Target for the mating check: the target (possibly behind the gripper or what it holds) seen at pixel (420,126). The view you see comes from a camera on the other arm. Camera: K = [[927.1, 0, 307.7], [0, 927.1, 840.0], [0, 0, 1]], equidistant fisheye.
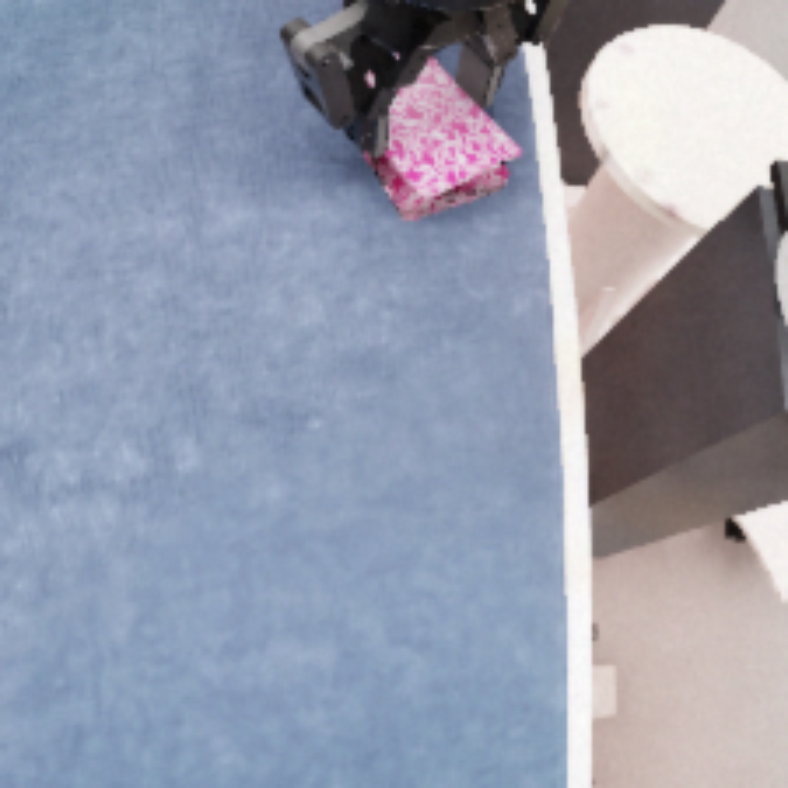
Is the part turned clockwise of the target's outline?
No.

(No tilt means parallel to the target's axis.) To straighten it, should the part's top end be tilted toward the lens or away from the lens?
Toward the lens, 4.7 degrees.

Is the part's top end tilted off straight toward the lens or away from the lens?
Away from the lens, 4.7 degrees.

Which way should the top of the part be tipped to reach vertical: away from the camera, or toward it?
toward

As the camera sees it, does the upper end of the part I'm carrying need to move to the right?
Yes

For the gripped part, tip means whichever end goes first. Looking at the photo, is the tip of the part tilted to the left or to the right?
To the right.

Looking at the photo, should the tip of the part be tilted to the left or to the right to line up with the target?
To the left.
